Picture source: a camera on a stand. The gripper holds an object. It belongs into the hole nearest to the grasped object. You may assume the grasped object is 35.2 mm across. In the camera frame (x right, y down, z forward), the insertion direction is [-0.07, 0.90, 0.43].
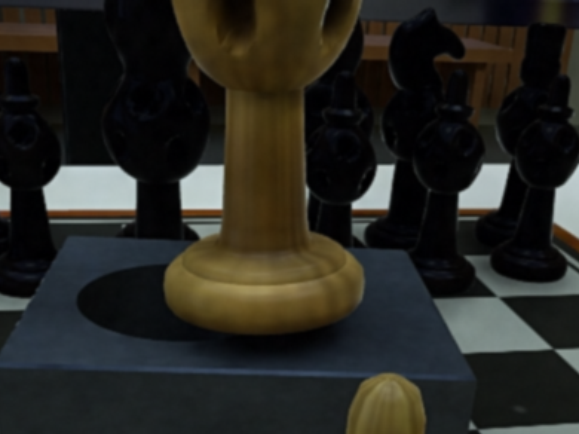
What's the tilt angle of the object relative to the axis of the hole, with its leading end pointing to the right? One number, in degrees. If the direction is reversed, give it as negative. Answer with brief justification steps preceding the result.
Leading end at (264, 298)
30 mm back along its center line: (260, 126)
If it were straight, that would be at (273, 127)
The difference has a component of 12.4 px to the left
At about 6.13 px/mm, that's 12.4 / 6.13 = 2.0 mm
Its top leans asin(2.0 / 30) = 4° that way, so its leading end points to the right
Final answer: 4
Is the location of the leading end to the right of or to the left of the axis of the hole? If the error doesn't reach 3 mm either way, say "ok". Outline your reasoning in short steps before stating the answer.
Leading end at (264, 298), hole at (181, 298)
Gap along the axis ≈ 4.7 mm
Pushed straight in, it lands at (263, 322)
Its miss has a component of 82.7 px to the right
Scale that way ≈ 5.43 px/mm
Offset = 82.7 / 5.43 = 15.2 mm
Final answer: right
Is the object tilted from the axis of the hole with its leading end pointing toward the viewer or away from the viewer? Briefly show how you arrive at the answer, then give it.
If it were straight, the object would be seen about 68° from end-on
It's seen about 70° from end-on
Its top leans 70 - 68 = 2° away from the viewer, so its leading end points toward the viewer
Final answer: toward
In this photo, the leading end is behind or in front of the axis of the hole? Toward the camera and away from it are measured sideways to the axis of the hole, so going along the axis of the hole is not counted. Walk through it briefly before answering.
Leading end at (264, 298), hole at (181, 298)
Gap along the axis ≈ 4.7 mm
Pushed straight in, it lands at (263, 322)
Its miss has a component of 21.4 px toward the viewer
Scale that way ≈ 2.11 px/mm
Offset = 21.4 / 2.11 = 10.1 mm
Final answer: in front
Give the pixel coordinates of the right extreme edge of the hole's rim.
(282, 301)
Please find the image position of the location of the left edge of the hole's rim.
(77, 295)
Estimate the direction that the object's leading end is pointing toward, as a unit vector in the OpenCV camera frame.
[0.00, 0.91, 0.41]
